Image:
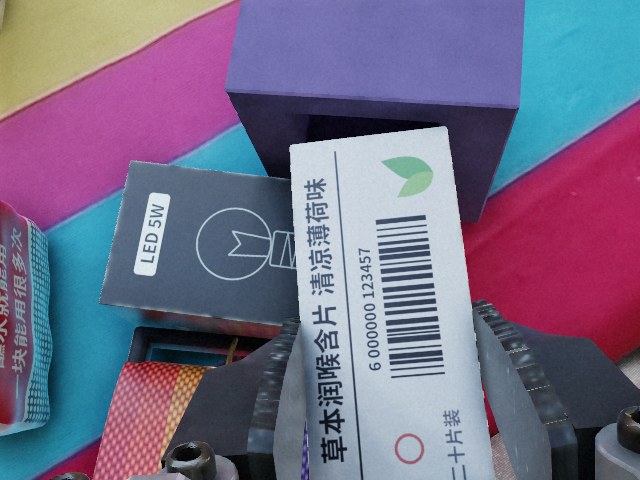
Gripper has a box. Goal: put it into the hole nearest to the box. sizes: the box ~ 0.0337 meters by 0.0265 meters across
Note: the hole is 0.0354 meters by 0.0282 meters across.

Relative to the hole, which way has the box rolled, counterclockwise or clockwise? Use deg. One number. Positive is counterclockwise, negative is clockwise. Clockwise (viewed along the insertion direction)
0
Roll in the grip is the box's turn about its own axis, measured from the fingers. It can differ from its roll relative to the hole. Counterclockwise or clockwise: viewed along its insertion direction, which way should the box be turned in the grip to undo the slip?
It should be turned clockwise in the grip.
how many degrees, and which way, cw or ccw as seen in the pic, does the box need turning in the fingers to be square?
2° cw
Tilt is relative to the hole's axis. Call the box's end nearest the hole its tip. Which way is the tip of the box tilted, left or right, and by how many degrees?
Left, 12 degrees
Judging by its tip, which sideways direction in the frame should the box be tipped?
Right
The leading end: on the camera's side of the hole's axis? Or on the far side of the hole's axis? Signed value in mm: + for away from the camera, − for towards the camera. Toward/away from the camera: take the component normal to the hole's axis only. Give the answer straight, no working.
-6
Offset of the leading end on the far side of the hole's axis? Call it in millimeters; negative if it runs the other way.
-6
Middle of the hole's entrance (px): (364, 145)
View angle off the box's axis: 66°
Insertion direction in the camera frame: [0.13, -0.95, 0.28]
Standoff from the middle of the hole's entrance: 6 mm
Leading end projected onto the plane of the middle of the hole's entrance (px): (372, 134)
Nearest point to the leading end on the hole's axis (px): (362, 168)
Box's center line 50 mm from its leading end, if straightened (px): (343, 379)
